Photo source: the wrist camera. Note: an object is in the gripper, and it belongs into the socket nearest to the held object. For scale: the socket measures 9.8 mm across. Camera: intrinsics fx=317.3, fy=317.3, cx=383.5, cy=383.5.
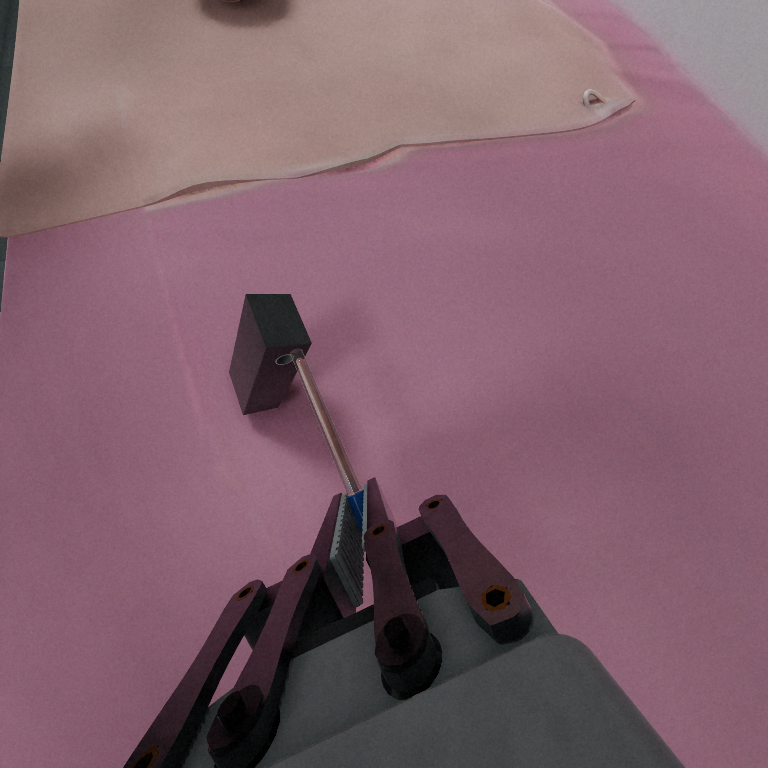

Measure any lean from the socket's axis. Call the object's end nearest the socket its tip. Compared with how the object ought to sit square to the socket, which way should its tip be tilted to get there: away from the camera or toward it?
Away from the camera
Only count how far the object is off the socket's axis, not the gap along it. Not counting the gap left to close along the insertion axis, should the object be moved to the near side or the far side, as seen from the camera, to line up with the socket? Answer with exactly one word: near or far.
far
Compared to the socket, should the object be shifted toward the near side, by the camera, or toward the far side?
Toward the far side, 9.8 mm.
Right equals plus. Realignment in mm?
-7.3 mm
